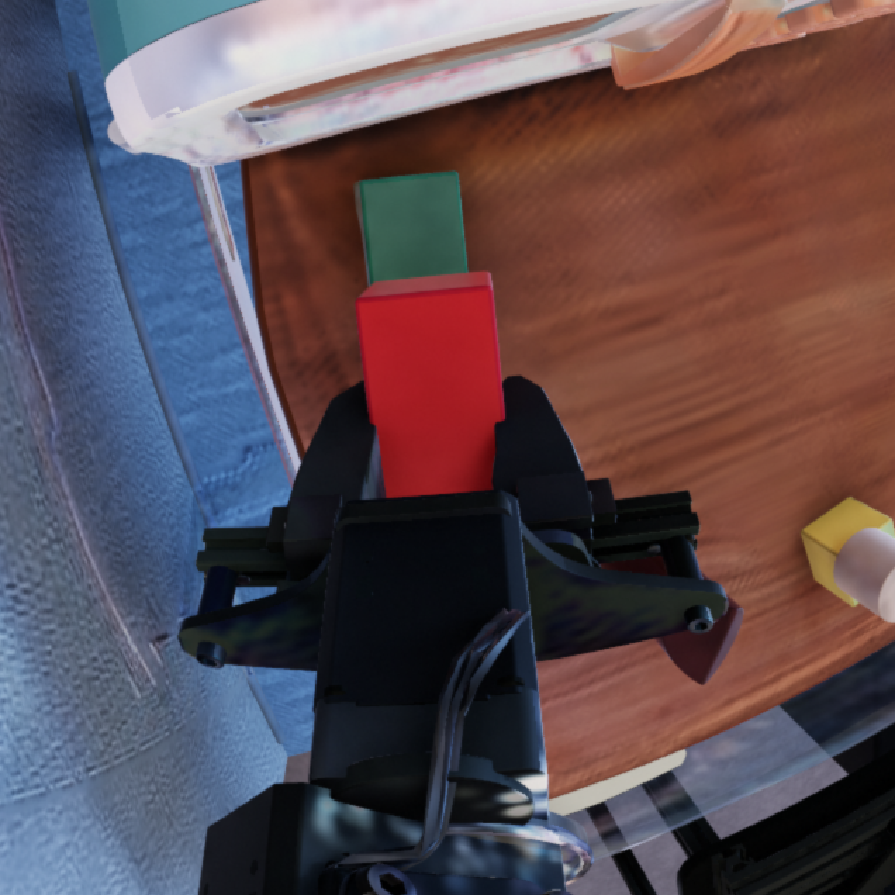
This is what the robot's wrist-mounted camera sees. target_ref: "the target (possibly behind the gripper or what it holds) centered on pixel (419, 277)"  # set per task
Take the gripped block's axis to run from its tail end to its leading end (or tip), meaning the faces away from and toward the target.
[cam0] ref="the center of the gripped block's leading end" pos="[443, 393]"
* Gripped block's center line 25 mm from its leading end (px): [438, 421]
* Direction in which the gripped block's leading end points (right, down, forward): [0.00, -0.11, 0.99]
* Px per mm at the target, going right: 3.3
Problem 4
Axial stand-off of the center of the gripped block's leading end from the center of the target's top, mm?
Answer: Can't tell exactly from nearly end-on: probably 27 to 51 mm. A side view would settle it.
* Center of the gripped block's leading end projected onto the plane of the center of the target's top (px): [420, 362]
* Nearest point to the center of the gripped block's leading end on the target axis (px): [442, 293]
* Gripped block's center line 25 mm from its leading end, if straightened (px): [462, 419]
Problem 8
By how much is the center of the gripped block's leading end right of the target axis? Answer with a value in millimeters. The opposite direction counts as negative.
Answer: 0
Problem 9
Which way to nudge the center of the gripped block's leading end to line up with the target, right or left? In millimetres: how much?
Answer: 0 mm
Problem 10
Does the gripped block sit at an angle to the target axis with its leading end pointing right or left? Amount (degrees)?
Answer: Right, 12°
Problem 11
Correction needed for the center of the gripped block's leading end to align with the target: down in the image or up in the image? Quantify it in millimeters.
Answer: Up, 25 mm
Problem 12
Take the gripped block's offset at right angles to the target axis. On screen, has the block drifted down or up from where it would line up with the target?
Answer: Down
